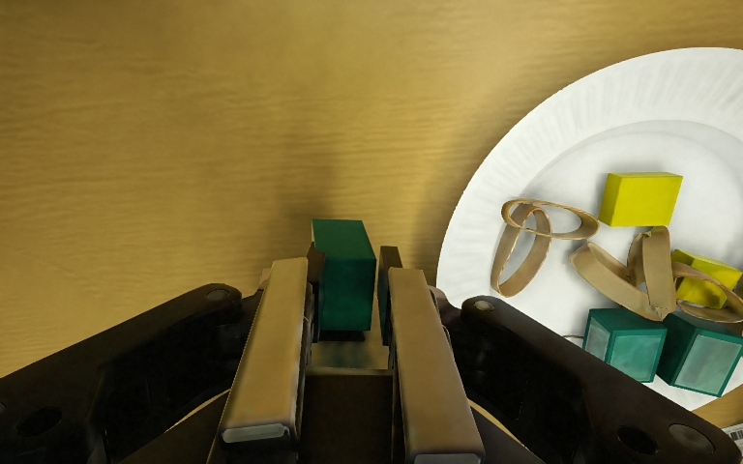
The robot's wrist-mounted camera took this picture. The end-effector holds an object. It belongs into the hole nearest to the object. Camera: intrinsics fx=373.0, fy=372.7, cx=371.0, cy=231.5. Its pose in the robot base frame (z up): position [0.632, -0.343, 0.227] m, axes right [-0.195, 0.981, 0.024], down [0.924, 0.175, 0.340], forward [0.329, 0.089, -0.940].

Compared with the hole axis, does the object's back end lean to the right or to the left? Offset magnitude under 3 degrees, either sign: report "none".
none
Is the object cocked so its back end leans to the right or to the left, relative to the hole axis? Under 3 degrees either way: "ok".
ok
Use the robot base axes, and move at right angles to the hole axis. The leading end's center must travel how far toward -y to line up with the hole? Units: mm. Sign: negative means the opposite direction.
4.5
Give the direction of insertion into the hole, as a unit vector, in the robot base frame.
[0.99, 0.15, 0.00]
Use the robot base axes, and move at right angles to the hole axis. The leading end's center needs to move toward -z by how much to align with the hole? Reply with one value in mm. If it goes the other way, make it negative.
0.2
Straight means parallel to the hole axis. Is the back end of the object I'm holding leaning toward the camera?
Yes.
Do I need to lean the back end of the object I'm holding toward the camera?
No.
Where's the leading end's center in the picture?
(339, 305)
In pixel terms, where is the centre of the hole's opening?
(328, 316)
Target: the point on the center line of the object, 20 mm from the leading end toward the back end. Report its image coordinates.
(339, 268)
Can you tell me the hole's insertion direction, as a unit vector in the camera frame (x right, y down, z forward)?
[-0.04, 0.94, 0.34]
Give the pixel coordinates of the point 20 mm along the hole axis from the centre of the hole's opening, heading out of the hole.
(329, 275)
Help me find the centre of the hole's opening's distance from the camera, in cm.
16.9 cm
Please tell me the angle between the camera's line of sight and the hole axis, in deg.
57
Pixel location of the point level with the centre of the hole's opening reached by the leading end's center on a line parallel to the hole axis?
(339, 316)
